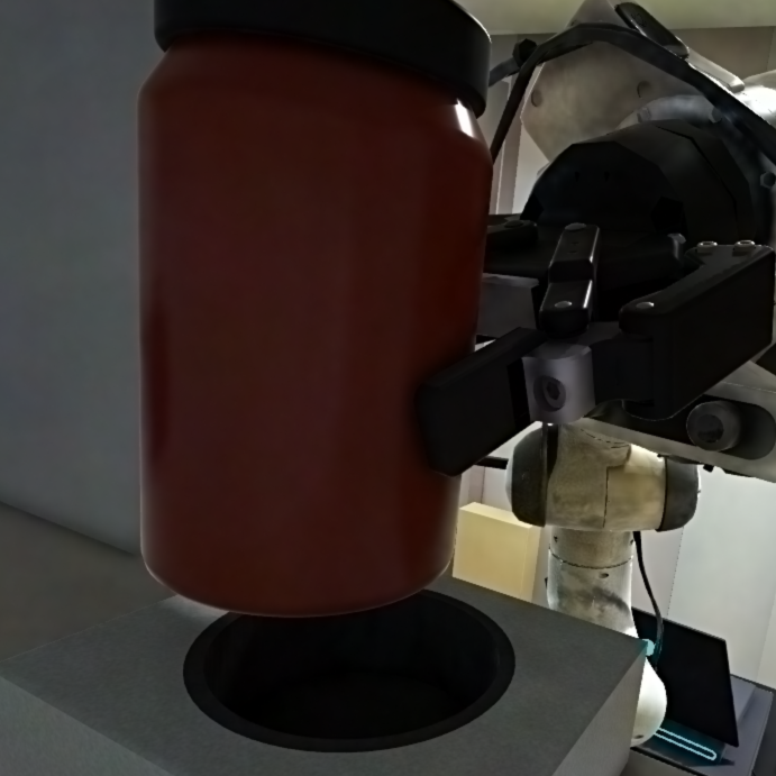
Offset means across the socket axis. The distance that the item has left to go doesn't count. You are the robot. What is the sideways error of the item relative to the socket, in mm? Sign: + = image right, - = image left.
-14.0 mm
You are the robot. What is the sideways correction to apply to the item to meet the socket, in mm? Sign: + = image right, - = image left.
+14.0 mm
